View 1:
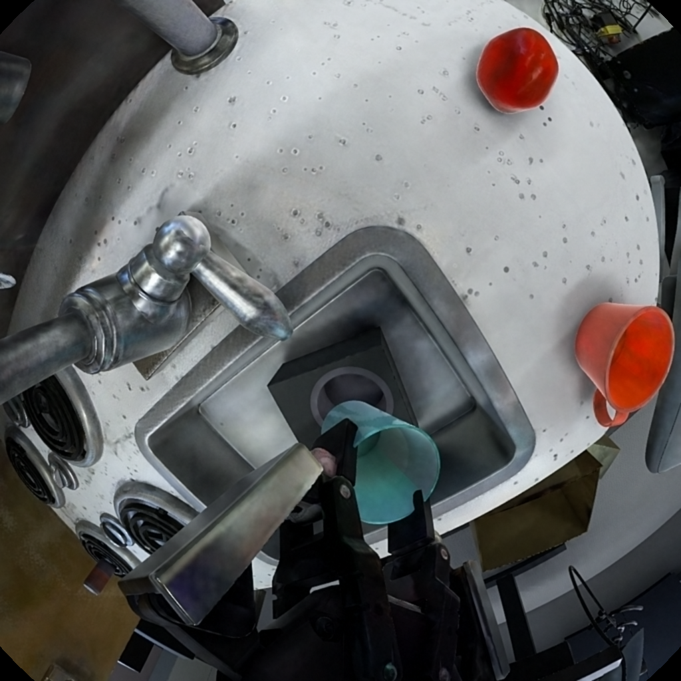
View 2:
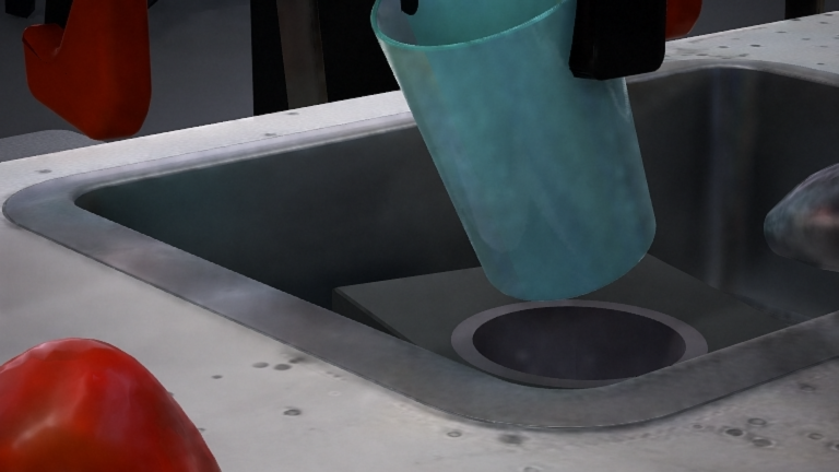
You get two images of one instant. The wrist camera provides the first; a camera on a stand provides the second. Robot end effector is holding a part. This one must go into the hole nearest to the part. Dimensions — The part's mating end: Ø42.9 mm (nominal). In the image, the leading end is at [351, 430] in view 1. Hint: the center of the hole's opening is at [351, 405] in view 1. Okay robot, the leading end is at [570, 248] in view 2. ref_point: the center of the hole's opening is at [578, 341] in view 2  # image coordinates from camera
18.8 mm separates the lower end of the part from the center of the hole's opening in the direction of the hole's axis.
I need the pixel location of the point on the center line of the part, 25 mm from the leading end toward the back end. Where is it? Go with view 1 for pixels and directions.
[364, 444]
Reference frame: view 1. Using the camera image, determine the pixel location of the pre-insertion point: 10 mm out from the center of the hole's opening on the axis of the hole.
[350, 413]
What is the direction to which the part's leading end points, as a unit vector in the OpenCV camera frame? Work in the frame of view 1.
[-0.24, -0.04, 0.97]
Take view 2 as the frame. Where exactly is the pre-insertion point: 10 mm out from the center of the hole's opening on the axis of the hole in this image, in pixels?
[580, 297]
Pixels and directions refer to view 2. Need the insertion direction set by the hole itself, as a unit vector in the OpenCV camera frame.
[-0.01, 0.96, 0.29]
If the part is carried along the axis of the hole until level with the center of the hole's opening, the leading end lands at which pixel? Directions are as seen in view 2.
[568, 330]
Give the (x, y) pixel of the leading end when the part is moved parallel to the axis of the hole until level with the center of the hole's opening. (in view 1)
[353, 414]
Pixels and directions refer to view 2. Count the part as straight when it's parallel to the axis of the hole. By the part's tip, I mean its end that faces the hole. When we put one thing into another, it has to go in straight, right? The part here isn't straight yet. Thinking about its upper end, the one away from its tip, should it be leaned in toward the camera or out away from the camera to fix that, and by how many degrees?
Out away from the camera, 18 degrees.
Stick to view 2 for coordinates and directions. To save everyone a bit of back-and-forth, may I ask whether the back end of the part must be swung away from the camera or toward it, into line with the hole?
Away
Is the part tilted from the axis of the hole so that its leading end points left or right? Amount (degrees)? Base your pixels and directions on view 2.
17° right
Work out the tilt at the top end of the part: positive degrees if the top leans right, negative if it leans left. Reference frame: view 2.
-17°
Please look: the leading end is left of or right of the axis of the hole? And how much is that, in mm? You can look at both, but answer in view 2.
2.4 mm left
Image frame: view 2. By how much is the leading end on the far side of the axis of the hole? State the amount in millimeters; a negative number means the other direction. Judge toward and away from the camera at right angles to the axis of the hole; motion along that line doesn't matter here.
6.6
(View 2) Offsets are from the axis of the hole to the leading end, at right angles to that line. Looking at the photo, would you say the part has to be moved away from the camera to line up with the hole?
No
